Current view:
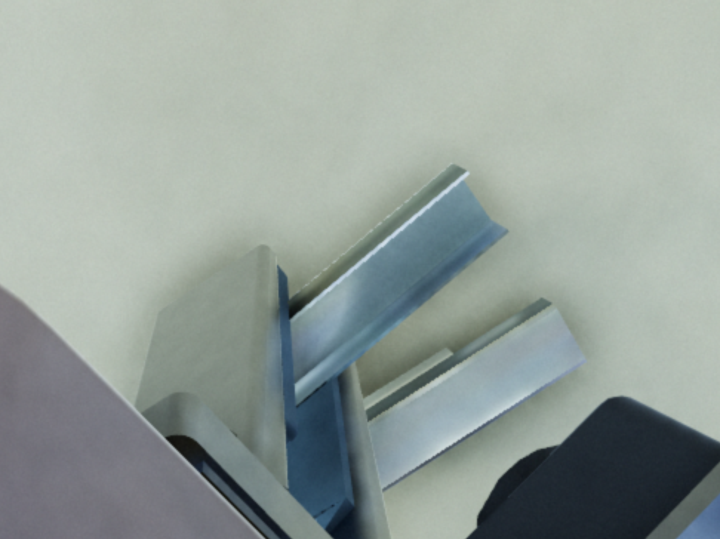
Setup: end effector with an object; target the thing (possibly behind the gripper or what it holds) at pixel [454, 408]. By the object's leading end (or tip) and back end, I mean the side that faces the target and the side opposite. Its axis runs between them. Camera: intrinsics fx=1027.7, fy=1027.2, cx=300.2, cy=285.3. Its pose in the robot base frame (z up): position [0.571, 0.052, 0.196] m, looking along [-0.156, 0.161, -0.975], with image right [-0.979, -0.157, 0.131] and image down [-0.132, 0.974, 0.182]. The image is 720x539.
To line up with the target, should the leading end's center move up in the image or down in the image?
Down
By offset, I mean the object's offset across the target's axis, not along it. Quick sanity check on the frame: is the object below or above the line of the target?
Above
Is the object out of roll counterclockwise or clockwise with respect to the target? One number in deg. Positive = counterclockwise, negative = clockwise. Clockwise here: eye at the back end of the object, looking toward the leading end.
7
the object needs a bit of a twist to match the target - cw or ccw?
cw
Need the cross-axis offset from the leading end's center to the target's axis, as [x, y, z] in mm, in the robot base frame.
[-24.5, 19.3, 0.0]
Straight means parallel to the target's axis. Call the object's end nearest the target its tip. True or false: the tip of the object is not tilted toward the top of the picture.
False
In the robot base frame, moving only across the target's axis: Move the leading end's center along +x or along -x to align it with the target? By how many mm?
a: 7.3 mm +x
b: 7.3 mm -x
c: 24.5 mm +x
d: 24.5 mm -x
d
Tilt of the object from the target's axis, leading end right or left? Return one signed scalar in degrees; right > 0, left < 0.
-9
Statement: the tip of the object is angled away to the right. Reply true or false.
false
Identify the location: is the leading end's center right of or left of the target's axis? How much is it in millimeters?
Left, 21.1 mm
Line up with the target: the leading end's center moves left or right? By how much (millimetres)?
Right, 21.1 mm
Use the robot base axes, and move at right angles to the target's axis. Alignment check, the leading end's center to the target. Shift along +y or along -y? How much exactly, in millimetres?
+y, 19.3 mm
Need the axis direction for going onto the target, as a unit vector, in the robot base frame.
[0.00, 0.00, -1.00]
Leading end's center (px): x=347, y=295
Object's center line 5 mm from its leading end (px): x=358, y=306
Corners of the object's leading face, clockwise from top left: x=199, y=372, x=450, y=162, x=491, y=221, x=248, y=425
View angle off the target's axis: 24 deg
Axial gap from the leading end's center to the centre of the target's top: 11.5 mm
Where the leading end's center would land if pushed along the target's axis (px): x=335, y=282
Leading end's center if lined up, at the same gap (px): x=474, y=429
